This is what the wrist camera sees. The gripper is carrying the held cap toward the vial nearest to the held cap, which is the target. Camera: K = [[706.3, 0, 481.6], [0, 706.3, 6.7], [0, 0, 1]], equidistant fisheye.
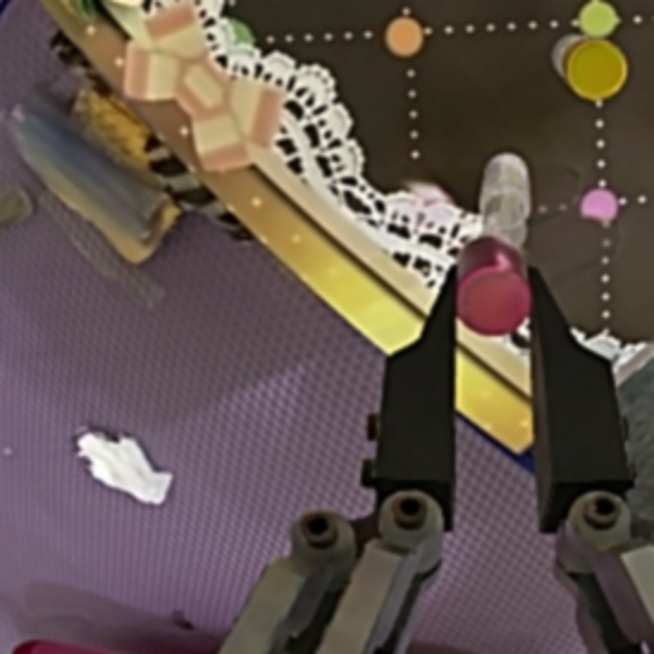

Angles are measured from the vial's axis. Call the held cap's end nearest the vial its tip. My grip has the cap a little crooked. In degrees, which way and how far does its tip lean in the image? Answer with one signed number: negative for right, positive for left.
4°
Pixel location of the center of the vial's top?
(504, 231)
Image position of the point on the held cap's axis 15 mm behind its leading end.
(491, 289)
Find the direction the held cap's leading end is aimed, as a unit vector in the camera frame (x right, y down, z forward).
[-0.03, 0.03, 1.00]
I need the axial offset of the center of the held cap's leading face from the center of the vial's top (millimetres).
30
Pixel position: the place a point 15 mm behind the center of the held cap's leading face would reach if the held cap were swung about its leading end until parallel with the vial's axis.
(487, 289)
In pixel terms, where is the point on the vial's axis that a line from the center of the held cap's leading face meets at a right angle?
(502, 265)
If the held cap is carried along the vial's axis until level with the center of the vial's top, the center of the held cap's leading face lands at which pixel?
(492, 232)
